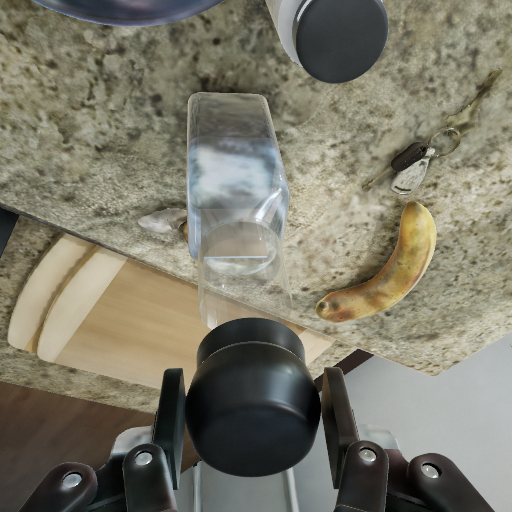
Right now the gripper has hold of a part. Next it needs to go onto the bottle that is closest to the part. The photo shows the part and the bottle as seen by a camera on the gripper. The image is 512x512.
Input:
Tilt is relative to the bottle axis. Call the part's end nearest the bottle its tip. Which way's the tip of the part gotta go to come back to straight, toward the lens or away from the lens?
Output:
Toward

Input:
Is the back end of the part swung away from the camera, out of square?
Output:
No

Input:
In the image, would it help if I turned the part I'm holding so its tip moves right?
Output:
No

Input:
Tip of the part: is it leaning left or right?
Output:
Right.

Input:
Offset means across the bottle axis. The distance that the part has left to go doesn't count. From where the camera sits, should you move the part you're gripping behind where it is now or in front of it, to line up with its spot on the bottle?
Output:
In front

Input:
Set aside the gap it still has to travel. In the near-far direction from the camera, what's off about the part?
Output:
It's too far from the camera.

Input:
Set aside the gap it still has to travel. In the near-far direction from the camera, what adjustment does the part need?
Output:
Move it nearer the camera.
